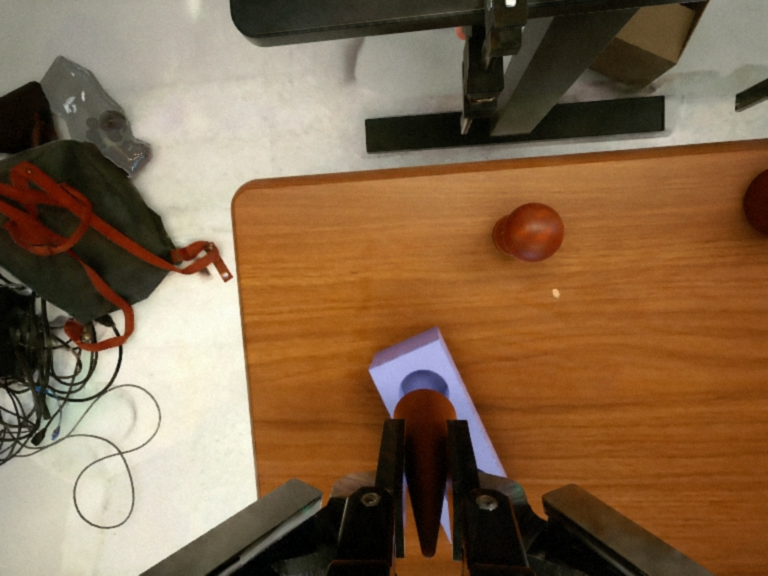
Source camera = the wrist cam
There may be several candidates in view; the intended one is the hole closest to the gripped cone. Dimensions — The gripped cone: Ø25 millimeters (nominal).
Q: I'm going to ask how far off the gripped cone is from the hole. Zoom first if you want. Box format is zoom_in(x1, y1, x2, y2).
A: zoom_in(260, 226, 610, 576)
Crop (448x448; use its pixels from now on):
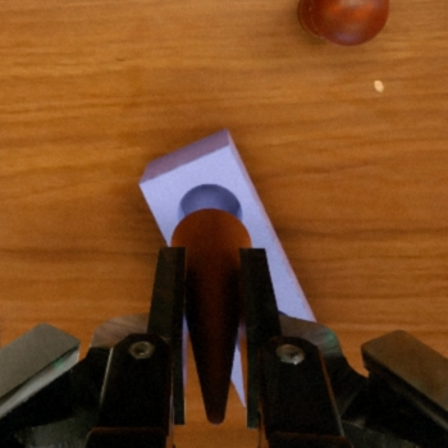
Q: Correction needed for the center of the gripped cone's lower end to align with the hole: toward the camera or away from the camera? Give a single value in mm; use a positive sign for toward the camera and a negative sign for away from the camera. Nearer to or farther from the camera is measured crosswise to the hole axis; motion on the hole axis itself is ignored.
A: -9
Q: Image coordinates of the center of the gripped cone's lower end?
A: (210, 247)
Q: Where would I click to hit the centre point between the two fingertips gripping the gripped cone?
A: (212, 281)
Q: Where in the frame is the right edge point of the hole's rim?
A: (242, 216)
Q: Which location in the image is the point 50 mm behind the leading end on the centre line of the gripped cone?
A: (212, 338)
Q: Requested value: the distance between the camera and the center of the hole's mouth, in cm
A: 24.2 cm
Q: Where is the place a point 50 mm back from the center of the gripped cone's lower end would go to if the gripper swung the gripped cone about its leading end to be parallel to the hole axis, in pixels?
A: (210, 334)
